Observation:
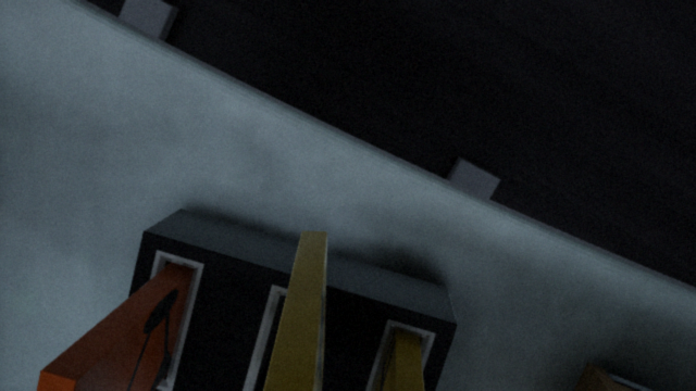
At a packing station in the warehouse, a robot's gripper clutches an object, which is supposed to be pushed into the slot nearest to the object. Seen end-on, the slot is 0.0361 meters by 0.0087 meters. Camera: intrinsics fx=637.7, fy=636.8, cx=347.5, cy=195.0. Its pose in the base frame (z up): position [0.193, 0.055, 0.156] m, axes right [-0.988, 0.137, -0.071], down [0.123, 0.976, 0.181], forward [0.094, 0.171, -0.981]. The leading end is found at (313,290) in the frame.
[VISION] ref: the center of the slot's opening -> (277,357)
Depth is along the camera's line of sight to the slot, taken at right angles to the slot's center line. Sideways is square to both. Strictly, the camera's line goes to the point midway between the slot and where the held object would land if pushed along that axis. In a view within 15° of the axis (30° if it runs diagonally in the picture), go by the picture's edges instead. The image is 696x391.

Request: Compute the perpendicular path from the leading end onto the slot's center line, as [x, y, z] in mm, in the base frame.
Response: [13.7, 19.4, 0.0]
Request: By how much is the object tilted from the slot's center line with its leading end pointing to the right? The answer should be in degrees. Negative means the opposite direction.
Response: -5
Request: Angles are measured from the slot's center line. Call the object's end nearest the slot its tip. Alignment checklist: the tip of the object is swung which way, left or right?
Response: left
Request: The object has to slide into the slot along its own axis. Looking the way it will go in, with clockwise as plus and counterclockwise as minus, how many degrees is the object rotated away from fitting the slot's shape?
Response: -14°
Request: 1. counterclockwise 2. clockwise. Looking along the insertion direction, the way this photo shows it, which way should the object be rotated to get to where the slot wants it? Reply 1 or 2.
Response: 2
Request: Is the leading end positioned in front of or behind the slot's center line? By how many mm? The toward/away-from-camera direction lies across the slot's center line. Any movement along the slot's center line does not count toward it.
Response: in front, 23.7 mm
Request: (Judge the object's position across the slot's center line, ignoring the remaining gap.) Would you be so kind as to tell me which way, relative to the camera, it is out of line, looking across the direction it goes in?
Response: Toward the camera
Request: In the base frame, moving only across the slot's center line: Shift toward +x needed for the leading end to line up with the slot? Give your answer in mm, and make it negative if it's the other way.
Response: 13.7
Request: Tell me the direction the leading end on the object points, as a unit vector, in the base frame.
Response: [0.08, -0.03, -1.00]
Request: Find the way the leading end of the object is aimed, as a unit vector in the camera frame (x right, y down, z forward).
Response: [-0.01, -0.20, 0.98]
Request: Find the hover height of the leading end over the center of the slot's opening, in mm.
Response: 2.0 mm
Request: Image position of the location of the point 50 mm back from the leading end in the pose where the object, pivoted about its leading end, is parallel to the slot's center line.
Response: (282,371)
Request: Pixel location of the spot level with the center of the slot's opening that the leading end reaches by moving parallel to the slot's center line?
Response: (314,287)
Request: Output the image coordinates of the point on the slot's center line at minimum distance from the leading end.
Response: (275,360)
